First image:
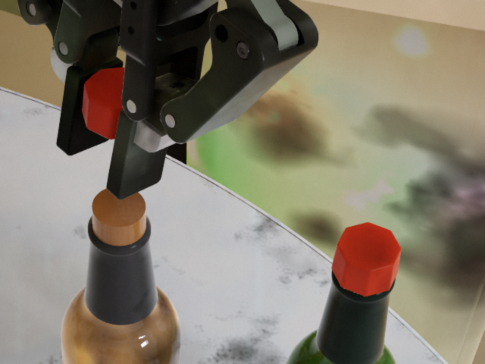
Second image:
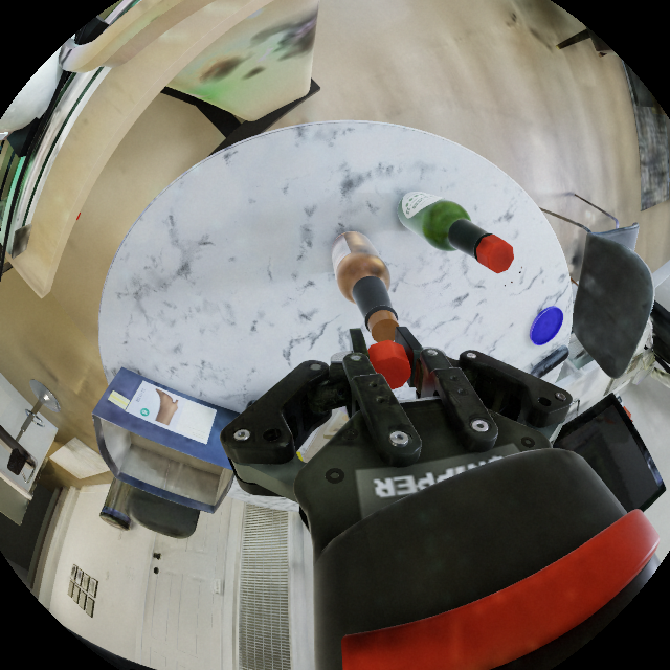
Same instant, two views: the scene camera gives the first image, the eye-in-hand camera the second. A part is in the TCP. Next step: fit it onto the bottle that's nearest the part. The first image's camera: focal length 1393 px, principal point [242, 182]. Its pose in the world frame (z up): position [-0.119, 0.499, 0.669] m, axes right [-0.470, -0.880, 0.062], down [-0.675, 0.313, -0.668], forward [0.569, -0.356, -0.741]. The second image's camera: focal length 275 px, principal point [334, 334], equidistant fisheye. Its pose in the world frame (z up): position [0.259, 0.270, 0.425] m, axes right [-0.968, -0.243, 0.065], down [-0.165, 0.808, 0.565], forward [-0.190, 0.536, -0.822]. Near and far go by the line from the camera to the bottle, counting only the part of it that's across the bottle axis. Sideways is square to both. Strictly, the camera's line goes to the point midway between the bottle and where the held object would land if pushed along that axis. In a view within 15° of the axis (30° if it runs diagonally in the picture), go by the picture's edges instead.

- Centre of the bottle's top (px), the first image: [118, 206]
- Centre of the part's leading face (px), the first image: [116, 116]
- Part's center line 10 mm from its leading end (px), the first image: [117, 95]
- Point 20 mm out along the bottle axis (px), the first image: [118, 169]
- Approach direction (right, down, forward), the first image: [-0.06, 0.67, 0.74]
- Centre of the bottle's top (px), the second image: [385, 331]
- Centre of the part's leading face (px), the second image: [384, 358]
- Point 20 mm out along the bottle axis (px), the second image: [392, 349]
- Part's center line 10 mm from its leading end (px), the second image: [388, 369]
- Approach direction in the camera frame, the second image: [-0.07, -0.57, 0.82]
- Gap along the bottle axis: 35.8 mm
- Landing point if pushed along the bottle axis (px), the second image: [373, 324]
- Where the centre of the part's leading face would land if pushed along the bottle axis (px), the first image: [116, 183]
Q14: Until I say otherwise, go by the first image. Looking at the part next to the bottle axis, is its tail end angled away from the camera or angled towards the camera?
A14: Away
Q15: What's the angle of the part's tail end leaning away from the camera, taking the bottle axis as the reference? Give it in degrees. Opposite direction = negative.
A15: 3
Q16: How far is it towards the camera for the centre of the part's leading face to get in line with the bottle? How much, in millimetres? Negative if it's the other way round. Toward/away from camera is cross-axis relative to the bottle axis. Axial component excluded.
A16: 11.4
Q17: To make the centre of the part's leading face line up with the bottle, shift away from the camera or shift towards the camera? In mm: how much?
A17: Towards, 11.4 mm
